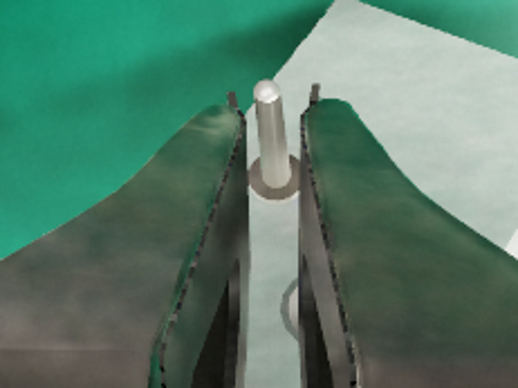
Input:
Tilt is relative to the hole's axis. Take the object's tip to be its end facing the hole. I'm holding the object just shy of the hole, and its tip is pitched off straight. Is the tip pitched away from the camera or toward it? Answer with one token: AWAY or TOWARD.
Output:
AWAY

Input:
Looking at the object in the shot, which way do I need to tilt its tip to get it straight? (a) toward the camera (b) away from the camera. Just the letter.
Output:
a

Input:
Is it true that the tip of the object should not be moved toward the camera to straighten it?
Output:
No

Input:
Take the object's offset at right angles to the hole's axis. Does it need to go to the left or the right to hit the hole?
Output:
right

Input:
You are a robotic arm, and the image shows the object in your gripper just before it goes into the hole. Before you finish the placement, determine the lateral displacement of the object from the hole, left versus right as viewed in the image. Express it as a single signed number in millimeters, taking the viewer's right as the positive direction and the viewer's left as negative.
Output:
-5 mm
